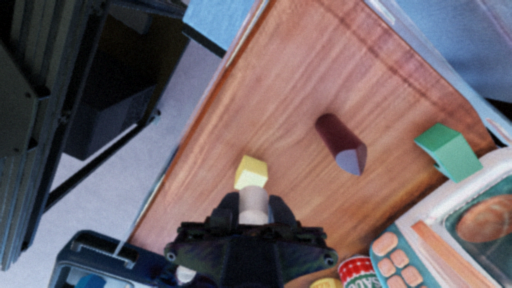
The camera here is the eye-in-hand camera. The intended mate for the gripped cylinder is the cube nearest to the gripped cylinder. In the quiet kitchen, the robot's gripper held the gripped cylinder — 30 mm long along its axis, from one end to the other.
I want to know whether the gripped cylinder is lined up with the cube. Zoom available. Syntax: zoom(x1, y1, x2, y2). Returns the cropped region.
zoom(200, 130, 320, 250)
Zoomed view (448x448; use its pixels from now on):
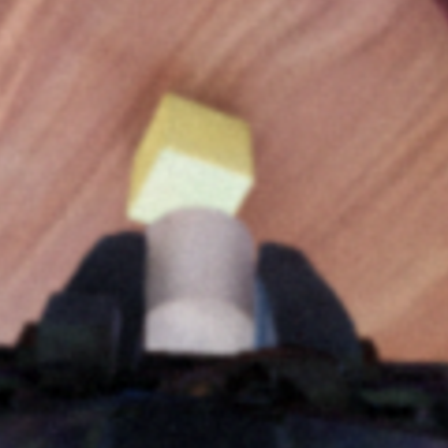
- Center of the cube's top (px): [189, 198]
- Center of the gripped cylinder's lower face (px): [197, 249]
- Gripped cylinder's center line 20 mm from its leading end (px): [196, 310]
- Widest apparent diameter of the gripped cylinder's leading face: 113 px
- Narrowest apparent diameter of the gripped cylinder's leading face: 85 px
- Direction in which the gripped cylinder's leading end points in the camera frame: [0.00, -0.49, 0.87]
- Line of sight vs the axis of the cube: 39°
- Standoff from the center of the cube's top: 0.0319 m
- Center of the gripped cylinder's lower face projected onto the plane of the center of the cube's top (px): [198, 173]

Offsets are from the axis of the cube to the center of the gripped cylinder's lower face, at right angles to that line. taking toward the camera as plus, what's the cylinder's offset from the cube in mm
+9.3 mm

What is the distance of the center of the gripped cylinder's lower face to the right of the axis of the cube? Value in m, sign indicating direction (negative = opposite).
0.0023
